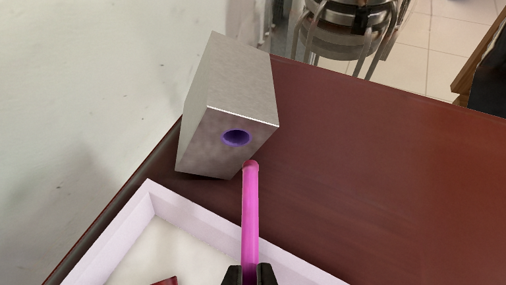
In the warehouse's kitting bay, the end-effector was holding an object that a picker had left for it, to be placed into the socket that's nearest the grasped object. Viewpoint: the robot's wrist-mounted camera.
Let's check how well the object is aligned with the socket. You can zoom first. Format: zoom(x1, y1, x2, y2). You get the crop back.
zoom(180, 120, 310, 250)
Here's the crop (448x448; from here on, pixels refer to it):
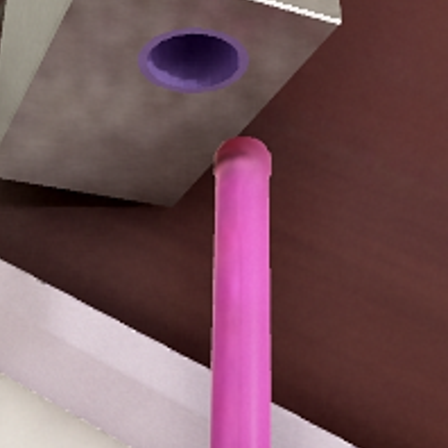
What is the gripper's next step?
Swing the object's back end 3.0° right and 4.9° closer to the camera, pivoting on its leading end. Move the object 6.5 mm left and 2.4 mm closer to the camera. Then push it straight in.
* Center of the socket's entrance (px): [193, 62]
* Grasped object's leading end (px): [242, 146]
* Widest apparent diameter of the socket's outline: 93 px
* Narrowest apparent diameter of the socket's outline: 54 px
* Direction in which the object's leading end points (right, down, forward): [0.00, -0.87, 0.49]
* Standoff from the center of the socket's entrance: 12.8 mm
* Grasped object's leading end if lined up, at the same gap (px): [194, 139]
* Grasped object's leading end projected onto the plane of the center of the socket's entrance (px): [238, 70]
